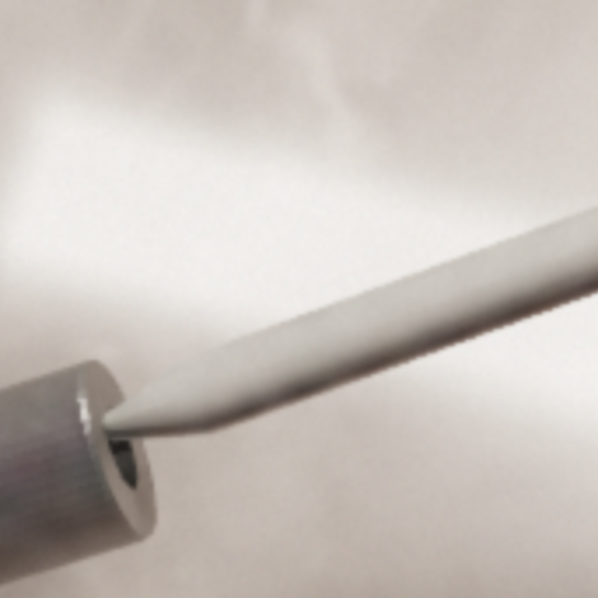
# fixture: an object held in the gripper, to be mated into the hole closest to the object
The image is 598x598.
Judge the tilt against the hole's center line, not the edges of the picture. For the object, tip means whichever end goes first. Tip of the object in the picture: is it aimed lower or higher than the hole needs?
lower
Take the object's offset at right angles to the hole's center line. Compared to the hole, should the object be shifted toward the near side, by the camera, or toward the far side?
Toward the far side, 3.8 mm.
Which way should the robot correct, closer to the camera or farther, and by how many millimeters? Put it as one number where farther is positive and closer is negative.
+3.8 mm
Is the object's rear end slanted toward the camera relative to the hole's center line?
No
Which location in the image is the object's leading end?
(104, 430)
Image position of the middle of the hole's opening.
(121, 448)
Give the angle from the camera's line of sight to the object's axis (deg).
78°
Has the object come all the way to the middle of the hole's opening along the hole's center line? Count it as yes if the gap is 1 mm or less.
Yes
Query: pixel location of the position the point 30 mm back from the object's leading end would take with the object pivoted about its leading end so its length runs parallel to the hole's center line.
(459, 316)
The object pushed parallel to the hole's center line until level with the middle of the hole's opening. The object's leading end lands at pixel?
(103, 430)
